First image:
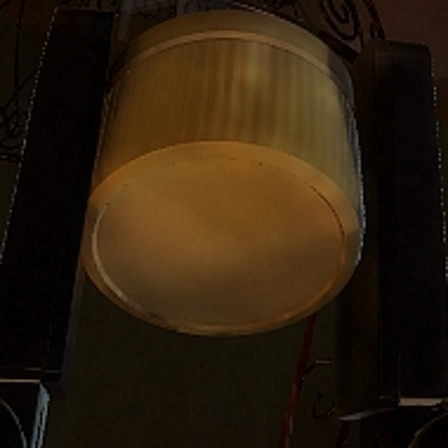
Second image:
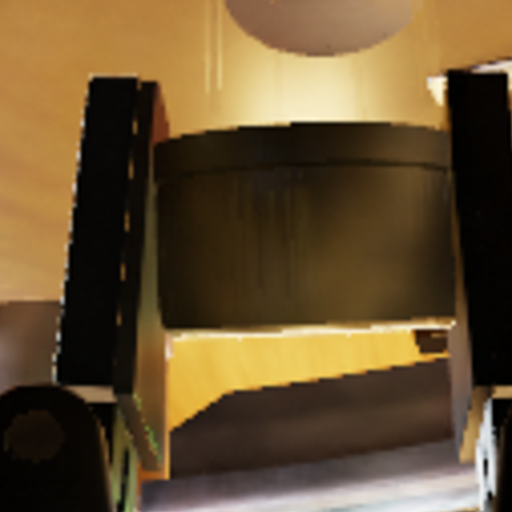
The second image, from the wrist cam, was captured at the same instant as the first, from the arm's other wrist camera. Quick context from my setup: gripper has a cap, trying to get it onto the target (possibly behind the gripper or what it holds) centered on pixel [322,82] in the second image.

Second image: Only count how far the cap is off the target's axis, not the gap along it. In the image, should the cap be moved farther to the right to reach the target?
Yes

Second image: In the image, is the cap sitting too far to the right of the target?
No

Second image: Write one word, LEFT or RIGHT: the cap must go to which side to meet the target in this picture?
RIGHT

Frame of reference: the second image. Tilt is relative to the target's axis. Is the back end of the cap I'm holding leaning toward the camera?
No.
